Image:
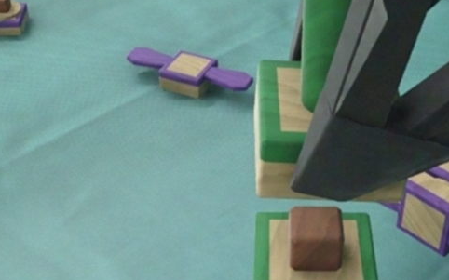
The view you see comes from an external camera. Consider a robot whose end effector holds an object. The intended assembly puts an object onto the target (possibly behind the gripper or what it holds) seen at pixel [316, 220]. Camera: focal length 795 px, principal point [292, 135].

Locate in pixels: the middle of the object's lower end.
[323, 156]
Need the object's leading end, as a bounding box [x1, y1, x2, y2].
[253, 112, 402, 206]
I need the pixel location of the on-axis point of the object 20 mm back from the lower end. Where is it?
[335, 84]
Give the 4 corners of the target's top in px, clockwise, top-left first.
[290, 203], [340, 203], [344, 238], [292, 238]
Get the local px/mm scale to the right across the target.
4.0
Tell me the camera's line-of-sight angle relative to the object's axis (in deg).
51
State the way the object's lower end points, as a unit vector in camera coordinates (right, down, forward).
[-0.10, 0.79, 0.61]
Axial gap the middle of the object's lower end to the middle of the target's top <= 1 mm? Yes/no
no
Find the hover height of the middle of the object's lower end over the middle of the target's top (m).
0.024
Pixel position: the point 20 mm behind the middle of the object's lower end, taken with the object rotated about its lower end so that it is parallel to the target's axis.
[328, 84]
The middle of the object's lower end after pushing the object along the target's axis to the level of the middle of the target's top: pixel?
[318, 232]
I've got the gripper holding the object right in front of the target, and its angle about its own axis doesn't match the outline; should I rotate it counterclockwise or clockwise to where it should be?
Rotate it 2° clockwise.
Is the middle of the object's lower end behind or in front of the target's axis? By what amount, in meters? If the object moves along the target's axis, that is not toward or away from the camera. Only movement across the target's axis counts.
0.004 m in front
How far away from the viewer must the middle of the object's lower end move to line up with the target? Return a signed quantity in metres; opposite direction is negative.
0.004
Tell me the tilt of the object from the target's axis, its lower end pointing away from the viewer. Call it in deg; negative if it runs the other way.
-1
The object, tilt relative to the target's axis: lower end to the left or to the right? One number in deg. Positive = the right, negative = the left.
-4
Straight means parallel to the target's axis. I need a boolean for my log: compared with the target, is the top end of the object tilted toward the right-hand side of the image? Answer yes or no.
yes
